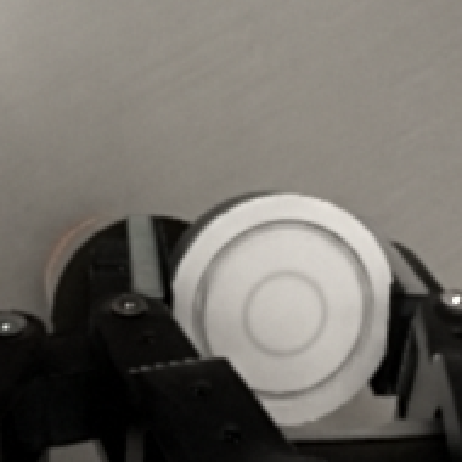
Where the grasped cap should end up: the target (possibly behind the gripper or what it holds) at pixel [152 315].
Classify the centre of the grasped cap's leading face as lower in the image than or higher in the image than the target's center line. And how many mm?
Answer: higher, 4.6 mm
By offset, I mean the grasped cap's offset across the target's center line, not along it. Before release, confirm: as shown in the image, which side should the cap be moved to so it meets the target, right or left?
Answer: Left
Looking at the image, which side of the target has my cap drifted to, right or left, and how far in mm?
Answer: Right, 19.1 mm
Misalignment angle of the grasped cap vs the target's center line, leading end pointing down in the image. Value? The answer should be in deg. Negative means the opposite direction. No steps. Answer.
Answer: -4.6
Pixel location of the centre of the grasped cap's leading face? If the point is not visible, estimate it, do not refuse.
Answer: (268, 300)
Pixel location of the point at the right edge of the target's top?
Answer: (250, 313)
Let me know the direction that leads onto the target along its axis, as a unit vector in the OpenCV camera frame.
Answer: [-0.12, -0.05, 0.99]
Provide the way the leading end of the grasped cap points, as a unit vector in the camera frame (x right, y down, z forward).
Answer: [-0.07, -0.13, 0.99]
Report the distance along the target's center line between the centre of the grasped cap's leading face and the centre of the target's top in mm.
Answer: Can't tell exactly from nearly end-on: probably 4 to 22 mm. A look from the side would settle it.
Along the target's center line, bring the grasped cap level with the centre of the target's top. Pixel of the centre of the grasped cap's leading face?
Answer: (244, 291)
